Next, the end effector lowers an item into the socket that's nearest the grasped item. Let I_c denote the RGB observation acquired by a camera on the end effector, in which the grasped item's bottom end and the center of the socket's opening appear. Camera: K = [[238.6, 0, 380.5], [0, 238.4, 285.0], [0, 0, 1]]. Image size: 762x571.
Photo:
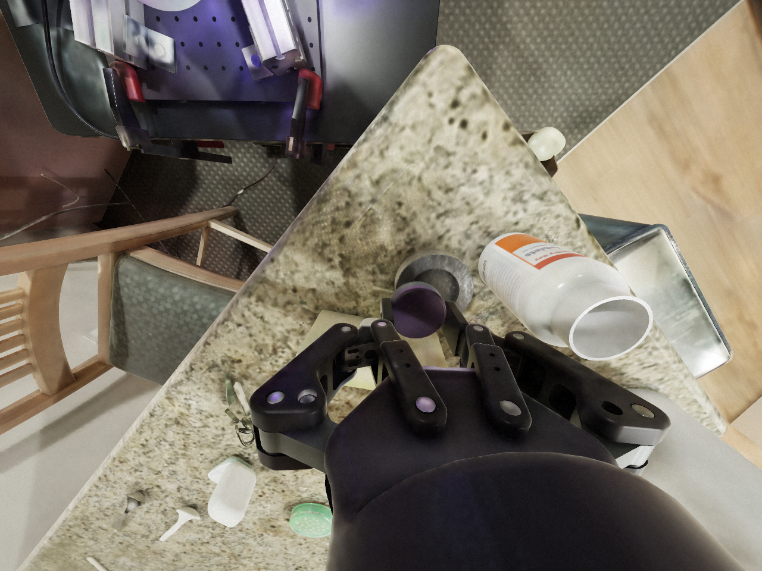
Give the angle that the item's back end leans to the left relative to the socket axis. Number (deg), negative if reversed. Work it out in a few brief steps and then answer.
Leading end at (414,306)
10 mm back along its center line: (417,312)
If it were straight, that would be at (416,313)
The difference has a component of 1.0 px to the right
At about 1.45 px/mm, that's 1.0 / 1.45 = 0.7 mm
Its back end leans asin(0.7 / 10) = 4° that way, so its leading end points to the left
=> -4
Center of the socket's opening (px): (434,291)
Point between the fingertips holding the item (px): (415,310)
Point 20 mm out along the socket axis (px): (438,303)
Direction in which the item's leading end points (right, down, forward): [-0.03, -0.38, 0.93]
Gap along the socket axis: 25.0 mm
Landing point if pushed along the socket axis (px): (412,291)
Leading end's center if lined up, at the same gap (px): (439,306)
